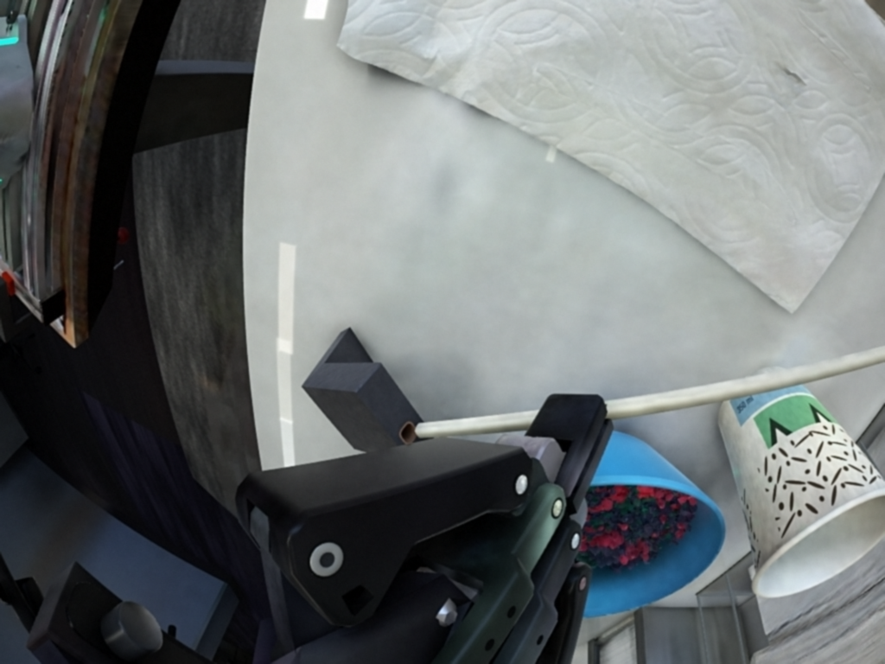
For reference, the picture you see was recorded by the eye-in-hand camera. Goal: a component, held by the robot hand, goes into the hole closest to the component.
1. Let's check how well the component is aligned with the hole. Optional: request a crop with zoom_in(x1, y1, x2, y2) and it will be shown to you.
zoom_in(370, 390, 470, 490)
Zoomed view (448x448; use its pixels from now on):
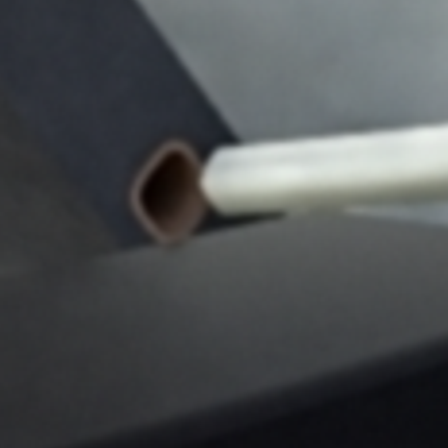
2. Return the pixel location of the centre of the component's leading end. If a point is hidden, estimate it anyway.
x=218, y=182
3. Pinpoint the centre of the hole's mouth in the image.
x=173, y=193
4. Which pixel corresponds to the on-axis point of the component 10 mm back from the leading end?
x=300, y=176
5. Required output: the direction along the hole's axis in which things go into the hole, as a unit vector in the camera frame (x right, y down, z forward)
[-0.71, 0.06, 0.70]
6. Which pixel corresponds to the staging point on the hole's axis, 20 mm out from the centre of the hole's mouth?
x=319, y=218
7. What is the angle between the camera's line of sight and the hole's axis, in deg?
41
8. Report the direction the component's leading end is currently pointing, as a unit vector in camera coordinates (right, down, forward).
[-0.79, 0.20, 0.57]
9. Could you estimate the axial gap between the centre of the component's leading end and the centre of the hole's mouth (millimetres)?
3
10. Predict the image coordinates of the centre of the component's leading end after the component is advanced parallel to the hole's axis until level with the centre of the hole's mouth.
x=197, y=178
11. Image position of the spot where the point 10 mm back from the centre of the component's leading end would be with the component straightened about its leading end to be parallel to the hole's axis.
x=291, y=193
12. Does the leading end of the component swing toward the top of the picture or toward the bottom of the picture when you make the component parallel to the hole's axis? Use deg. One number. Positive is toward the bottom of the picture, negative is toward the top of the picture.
-10
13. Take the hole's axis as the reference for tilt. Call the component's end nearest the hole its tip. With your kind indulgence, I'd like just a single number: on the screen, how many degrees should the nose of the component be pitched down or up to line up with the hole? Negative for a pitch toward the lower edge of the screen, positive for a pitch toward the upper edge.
+10°
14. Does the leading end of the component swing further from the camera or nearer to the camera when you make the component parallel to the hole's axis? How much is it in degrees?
6° further
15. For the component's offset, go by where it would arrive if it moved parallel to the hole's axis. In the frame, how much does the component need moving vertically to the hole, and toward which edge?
2 mm, toward the bottom edge
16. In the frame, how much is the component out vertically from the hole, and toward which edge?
2 mm, toward the top edge
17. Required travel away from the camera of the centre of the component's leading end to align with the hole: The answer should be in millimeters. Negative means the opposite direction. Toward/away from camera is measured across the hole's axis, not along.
-3
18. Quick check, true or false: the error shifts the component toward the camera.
False
